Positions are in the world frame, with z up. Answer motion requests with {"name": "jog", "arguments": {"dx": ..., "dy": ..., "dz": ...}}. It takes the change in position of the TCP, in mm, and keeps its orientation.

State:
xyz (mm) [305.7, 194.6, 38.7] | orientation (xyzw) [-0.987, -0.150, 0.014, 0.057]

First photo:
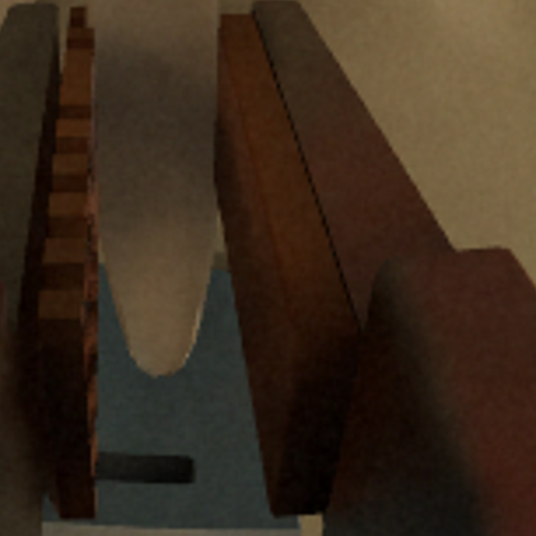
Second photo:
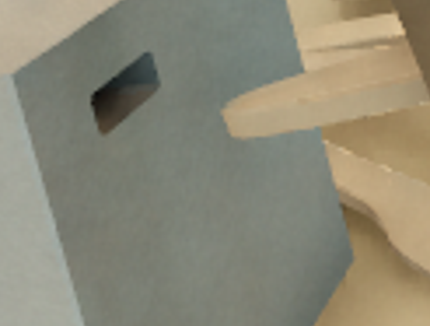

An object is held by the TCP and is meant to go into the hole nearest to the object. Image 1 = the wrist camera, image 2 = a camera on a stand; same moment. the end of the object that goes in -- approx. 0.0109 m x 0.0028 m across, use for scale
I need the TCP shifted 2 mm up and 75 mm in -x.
{"name": "jog", "arguments": {"dx": -75.0, "dy": 0.0, "dz": 2.0}}
